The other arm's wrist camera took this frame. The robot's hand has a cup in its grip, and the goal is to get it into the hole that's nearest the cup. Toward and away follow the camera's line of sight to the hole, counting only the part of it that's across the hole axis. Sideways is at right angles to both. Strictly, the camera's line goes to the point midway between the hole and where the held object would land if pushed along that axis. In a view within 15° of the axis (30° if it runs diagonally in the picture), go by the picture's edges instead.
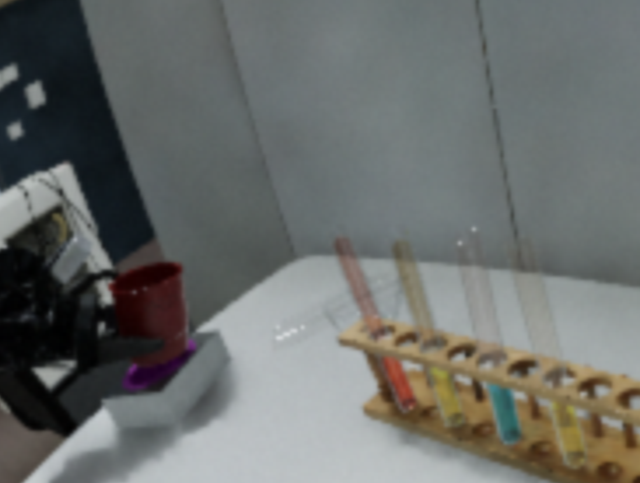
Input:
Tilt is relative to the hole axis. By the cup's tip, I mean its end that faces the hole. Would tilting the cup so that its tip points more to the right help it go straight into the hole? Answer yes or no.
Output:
yes
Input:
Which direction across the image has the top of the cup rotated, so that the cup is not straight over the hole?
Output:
Right
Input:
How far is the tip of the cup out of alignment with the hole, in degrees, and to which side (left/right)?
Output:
13.4 degrees, left
